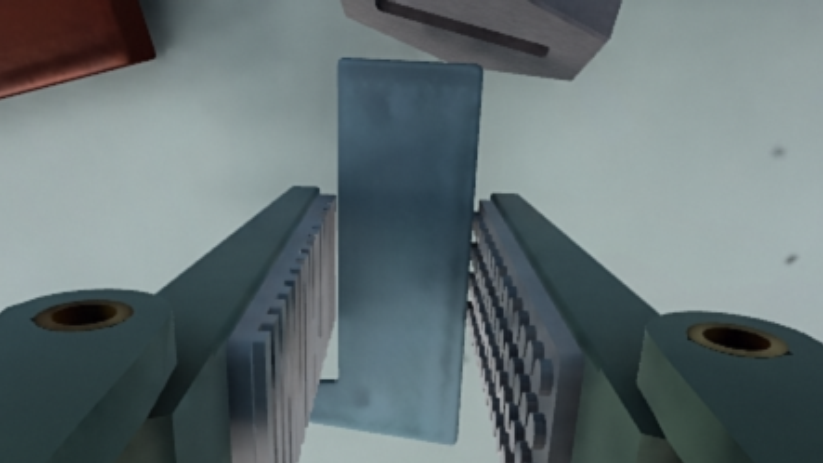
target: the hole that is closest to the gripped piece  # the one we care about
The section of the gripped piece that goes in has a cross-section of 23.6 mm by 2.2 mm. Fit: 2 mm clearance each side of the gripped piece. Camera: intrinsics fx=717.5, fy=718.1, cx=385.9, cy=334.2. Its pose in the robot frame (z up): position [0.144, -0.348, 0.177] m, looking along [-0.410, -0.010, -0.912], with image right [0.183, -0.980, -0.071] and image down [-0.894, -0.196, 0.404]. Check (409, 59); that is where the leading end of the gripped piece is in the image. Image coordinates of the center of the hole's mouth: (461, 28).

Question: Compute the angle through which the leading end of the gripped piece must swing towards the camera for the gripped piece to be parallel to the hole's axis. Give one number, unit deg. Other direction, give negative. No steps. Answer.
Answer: -13
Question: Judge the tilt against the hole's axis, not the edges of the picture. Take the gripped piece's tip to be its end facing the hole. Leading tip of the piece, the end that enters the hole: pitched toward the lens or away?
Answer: Toward the lens
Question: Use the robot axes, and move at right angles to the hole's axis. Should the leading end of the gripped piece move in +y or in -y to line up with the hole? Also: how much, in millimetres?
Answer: -y, 6.3 mm
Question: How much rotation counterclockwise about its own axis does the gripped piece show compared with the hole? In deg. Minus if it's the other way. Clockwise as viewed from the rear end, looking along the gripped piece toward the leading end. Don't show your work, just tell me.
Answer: 8
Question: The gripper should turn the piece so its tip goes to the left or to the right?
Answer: So the tip goes to the right.
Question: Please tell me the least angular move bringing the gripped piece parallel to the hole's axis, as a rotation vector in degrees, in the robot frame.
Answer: [-2, 13, -11]
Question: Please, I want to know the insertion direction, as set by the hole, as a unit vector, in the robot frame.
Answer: [0.95, -0.08, -0.29]
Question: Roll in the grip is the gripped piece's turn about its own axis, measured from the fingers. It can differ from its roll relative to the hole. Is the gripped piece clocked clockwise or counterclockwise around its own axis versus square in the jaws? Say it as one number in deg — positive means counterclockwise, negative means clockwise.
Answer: 12
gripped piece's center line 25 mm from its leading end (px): (397, 220)
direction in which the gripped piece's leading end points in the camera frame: [0.07, -0.93, -0.36]
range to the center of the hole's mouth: 12.0 cm
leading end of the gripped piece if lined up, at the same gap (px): (449, 71)
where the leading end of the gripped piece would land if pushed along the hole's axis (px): (422, 15)
